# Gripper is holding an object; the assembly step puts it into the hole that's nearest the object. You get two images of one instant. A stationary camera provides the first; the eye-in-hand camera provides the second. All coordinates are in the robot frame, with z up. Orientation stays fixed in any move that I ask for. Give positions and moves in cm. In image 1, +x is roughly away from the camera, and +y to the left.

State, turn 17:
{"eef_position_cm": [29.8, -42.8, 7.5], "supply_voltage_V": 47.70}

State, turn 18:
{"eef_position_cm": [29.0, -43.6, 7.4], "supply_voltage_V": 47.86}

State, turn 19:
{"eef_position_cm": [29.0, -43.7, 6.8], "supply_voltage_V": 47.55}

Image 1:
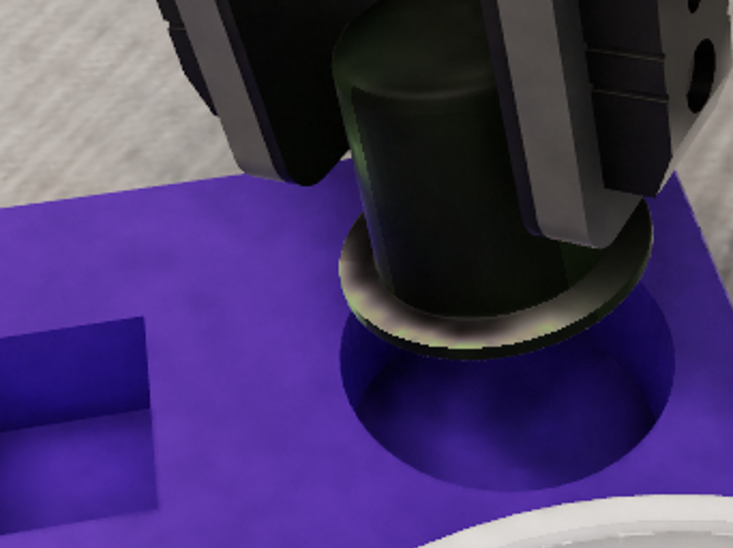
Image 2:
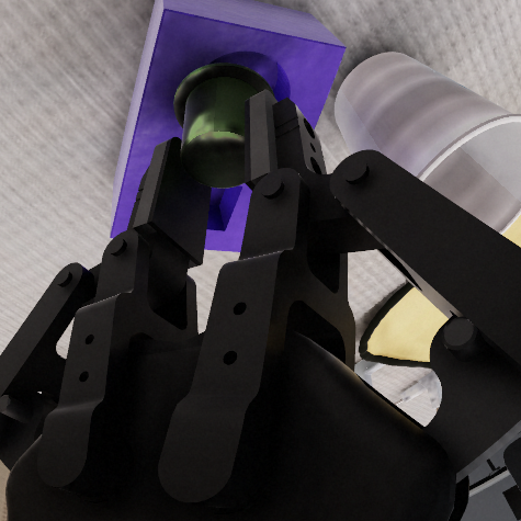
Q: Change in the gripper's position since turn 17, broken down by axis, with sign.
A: [-0.8, -0.9, -0.7]
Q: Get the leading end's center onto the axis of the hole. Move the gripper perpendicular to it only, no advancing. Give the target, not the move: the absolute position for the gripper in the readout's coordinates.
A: [28.3, -43.8, 6.8]
